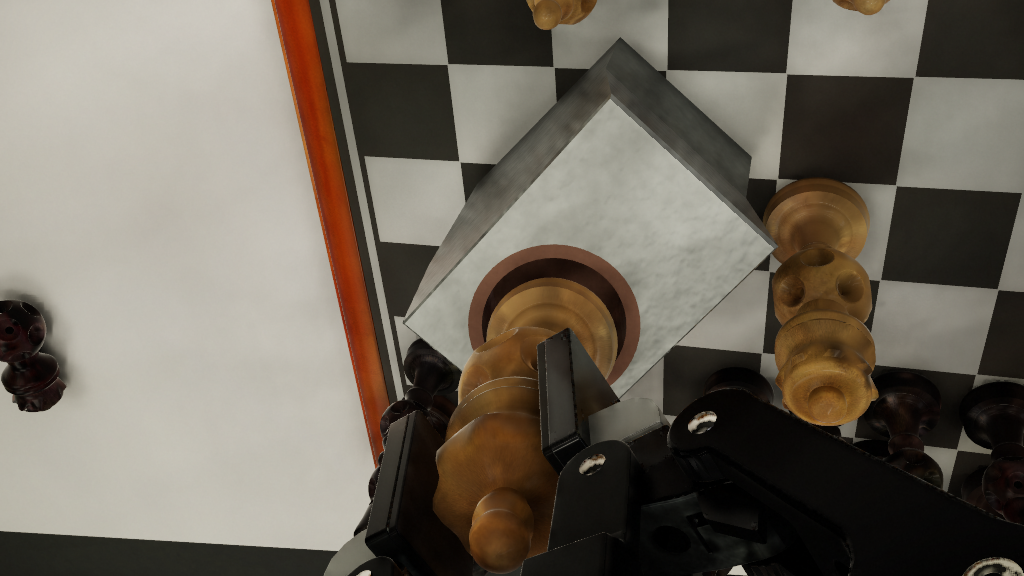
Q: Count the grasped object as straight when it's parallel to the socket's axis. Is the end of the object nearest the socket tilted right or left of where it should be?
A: right
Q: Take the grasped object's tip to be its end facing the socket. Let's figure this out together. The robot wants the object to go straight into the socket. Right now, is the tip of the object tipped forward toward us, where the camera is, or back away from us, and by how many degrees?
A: Back away from us, 8 degrees.
